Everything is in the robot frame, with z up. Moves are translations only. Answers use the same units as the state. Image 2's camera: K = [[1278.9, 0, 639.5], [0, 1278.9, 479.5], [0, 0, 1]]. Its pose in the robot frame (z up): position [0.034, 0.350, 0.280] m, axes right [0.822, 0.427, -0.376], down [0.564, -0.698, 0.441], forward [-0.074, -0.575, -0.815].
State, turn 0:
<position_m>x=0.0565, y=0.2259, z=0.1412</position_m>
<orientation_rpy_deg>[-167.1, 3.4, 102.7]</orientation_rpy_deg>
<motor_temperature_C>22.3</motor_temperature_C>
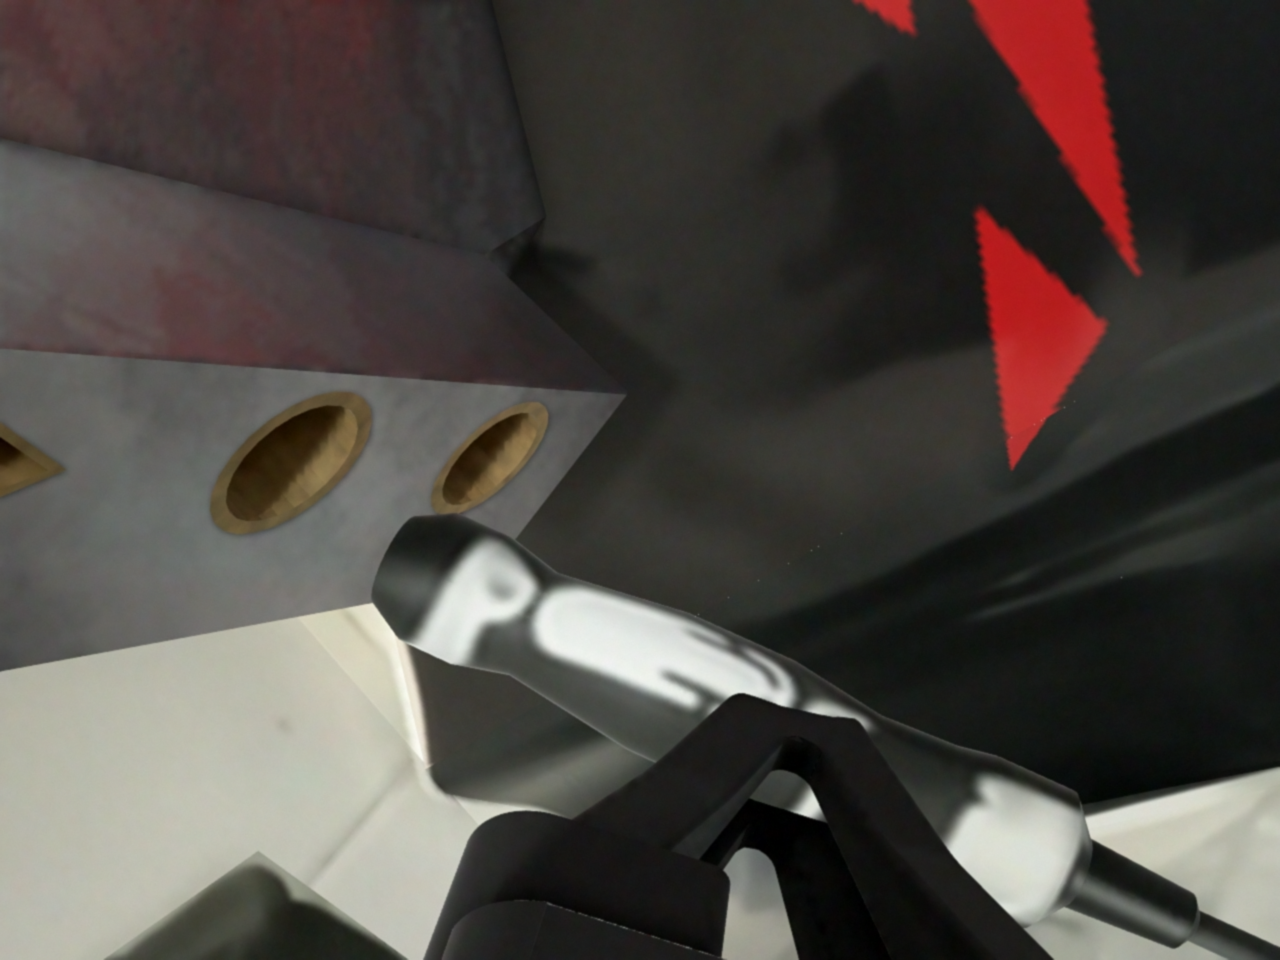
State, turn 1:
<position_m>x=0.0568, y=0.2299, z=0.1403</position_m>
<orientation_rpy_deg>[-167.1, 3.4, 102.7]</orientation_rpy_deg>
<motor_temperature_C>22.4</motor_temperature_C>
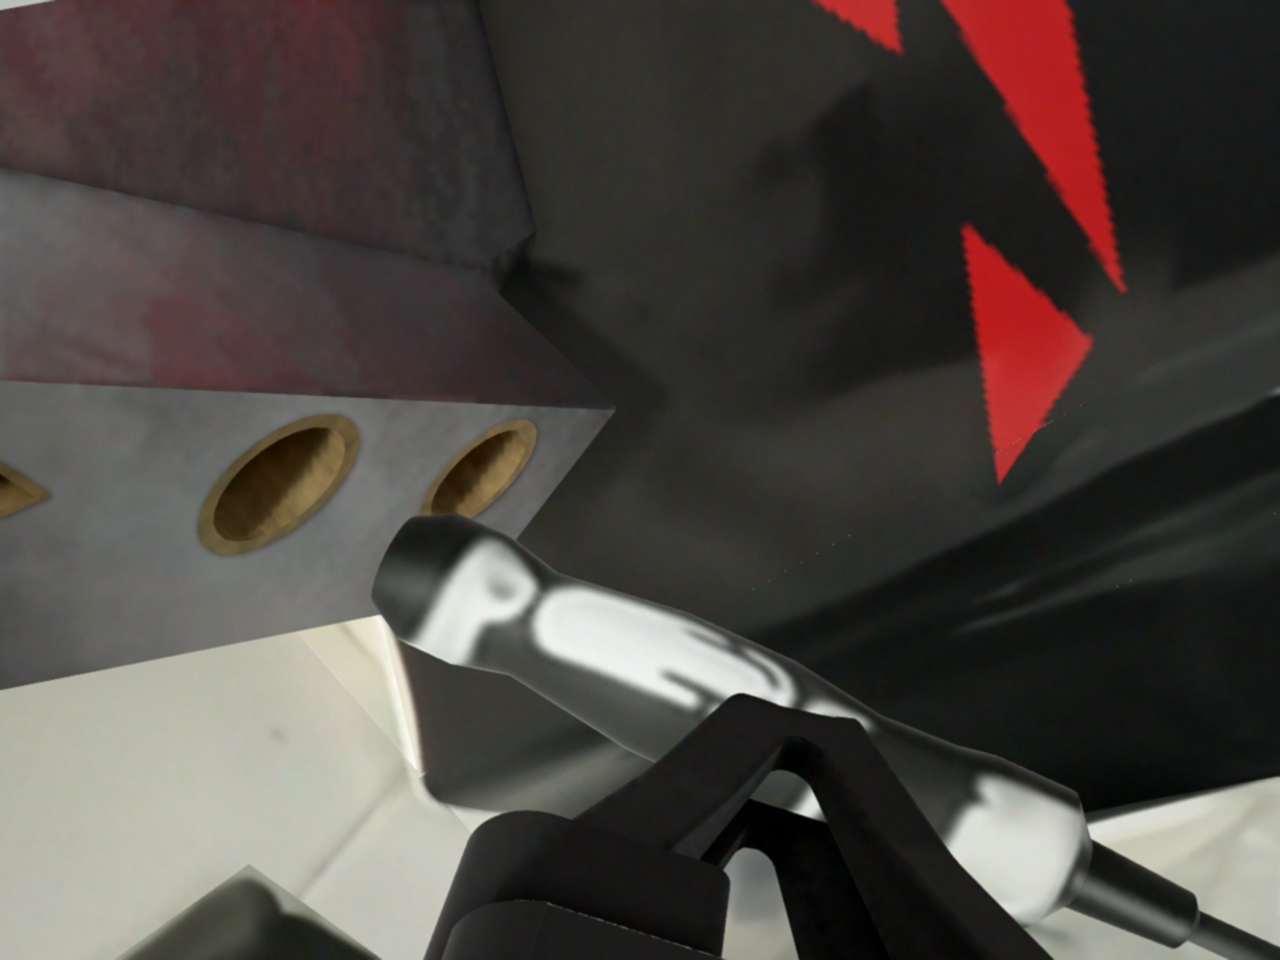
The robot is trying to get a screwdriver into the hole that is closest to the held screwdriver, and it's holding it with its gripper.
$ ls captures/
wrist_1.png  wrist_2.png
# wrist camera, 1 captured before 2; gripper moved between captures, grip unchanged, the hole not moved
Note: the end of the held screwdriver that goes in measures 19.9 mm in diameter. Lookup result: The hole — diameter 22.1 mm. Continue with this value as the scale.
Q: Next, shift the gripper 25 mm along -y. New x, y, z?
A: x=0.0568, y=0.2049, z=0.1403
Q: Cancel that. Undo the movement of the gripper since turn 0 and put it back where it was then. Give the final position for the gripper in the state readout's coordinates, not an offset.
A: x=0.0565, y=0.2259, z=0.1412
